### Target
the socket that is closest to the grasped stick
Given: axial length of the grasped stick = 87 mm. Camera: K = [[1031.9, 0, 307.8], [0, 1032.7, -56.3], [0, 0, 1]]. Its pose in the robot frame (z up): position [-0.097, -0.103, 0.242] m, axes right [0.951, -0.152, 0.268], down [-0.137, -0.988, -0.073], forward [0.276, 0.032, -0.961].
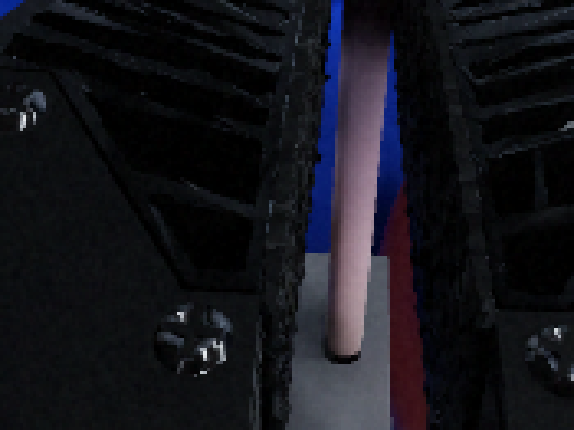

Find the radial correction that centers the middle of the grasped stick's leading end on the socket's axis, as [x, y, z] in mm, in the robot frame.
[0.2, 0.8, -1.4]

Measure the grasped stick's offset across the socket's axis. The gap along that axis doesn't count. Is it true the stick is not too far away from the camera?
Yes

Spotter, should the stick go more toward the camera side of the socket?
No

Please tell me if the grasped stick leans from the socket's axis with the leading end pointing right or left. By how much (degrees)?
1° left

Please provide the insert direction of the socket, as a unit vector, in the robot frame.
[0.00, -0.86, -0.50]

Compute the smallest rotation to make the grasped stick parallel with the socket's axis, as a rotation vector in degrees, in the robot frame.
[-12, 1, -2]

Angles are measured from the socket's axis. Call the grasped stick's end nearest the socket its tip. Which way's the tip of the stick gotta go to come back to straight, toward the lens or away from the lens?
Toward

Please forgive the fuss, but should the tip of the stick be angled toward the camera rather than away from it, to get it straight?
Yes
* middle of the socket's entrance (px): (341, 331)
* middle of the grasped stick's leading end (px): (344, 325)
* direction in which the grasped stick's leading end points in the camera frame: [-0.02, 0.78, 0.63]
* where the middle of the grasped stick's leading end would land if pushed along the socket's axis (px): (343, 340)
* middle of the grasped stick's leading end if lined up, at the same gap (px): (342, 317)
